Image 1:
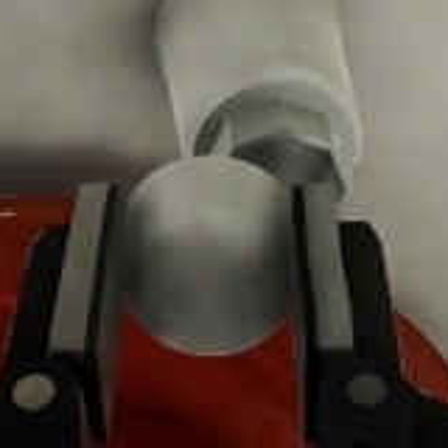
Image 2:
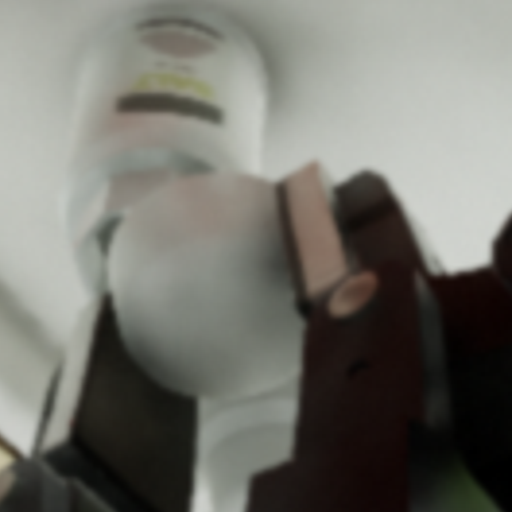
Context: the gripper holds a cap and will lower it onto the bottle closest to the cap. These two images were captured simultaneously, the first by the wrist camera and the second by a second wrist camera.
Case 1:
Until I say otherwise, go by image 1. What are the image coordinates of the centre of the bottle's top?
(283, 190)

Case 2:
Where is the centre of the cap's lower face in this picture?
(211, 237)

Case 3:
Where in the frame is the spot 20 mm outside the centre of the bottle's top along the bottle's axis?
(298, 258)

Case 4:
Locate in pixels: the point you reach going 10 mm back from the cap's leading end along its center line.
(209, 271)

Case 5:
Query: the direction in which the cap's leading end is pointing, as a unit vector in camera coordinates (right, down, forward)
[0.04, -0.35, 0.93]

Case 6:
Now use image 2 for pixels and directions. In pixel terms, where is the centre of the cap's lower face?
(217, 265)

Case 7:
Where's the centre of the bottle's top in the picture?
(151, 268)

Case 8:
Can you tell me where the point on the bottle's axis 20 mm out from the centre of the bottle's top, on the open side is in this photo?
(143, 351)

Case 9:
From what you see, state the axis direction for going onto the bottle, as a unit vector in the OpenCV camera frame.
[-0.05, -0.39, 0.92]

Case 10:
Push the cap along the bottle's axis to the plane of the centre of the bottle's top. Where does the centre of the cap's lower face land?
(217, 223)

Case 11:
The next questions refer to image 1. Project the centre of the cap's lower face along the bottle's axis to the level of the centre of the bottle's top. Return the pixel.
(207, 201)

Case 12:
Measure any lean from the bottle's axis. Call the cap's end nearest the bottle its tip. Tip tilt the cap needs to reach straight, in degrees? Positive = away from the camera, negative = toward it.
-4°

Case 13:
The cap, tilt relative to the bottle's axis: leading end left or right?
Right

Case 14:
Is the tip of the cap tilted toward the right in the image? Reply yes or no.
yes

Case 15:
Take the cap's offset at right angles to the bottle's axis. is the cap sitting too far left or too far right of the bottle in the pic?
too far left

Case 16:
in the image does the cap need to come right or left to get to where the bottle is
right

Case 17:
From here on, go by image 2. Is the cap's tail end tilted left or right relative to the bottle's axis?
Right

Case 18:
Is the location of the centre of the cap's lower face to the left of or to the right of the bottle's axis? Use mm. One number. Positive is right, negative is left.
+10.1

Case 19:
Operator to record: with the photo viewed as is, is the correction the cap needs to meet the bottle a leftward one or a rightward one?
Leftward
